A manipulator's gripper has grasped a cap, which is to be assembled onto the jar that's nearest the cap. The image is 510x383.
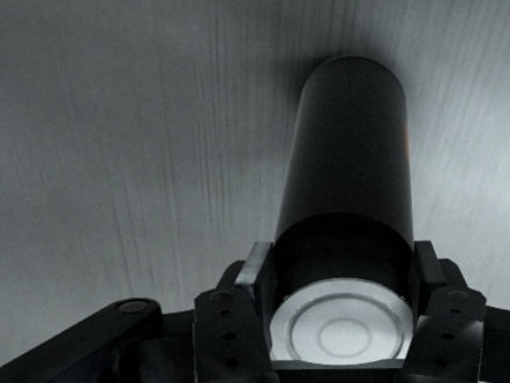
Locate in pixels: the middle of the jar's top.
(343, 269)
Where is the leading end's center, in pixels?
(344, 307)
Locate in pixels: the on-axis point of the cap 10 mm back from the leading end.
(344, 331)
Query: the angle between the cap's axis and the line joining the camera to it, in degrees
41°
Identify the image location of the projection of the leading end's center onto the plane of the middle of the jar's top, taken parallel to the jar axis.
(345, 293)
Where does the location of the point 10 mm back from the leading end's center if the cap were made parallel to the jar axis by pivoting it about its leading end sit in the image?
(342, 335)
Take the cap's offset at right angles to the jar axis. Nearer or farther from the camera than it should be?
farther
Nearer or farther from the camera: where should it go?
nearer
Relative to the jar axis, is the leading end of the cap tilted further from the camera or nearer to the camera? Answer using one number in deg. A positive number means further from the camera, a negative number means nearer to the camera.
8
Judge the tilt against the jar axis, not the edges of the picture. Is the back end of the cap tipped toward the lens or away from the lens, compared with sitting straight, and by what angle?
Toward the lens, 8°
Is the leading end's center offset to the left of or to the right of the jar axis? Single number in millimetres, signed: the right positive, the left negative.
1.1
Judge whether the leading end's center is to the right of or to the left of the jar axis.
right
